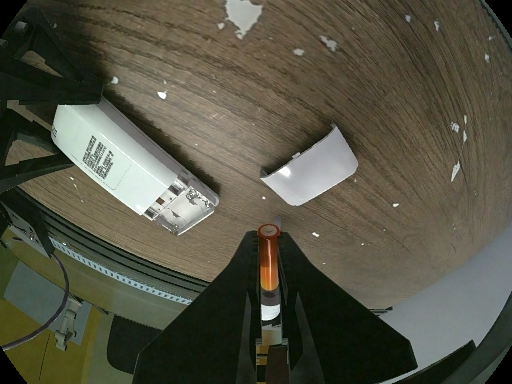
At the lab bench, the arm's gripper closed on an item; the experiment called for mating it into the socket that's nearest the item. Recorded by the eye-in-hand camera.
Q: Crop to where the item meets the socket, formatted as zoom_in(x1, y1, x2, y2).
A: zoom_in(200, 240, 300, 340)
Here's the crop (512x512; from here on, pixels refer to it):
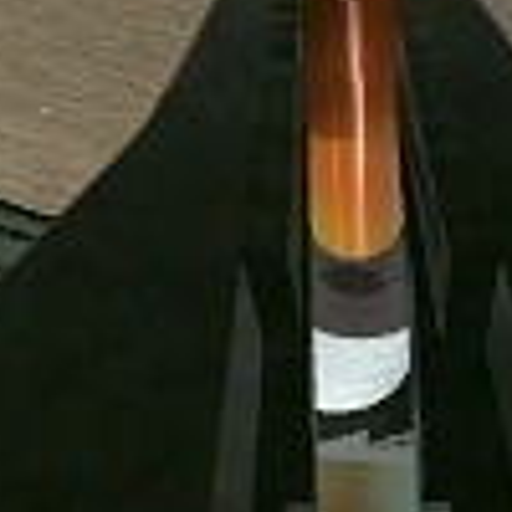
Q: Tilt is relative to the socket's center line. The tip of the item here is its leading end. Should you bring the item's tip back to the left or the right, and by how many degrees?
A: The left, 6°
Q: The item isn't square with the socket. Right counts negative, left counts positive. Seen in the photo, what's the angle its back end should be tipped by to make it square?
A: -6°
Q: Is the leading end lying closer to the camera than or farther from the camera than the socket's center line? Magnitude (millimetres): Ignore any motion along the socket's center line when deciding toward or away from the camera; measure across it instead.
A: 1.8 mm farther
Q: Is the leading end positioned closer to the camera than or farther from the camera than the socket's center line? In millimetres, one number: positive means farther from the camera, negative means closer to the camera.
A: 1.8
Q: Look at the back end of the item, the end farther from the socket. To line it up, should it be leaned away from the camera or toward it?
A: Toward it
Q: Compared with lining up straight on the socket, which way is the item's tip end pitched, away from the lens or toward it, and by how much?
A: Toward the lens, 10°
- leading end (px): (355, 225)
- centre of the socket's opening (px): (357, 250)
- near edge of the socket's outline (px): (348, 292)
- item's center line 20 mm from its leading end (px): (354, 119)
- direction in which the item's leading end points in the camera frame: [0.05, 0.86, 0.51]
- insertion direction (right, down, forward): [-0.02, 0.75, 0.67]
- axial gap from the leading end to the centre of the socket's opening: 3.5 mm
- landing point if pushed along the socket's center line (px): (353, 236)
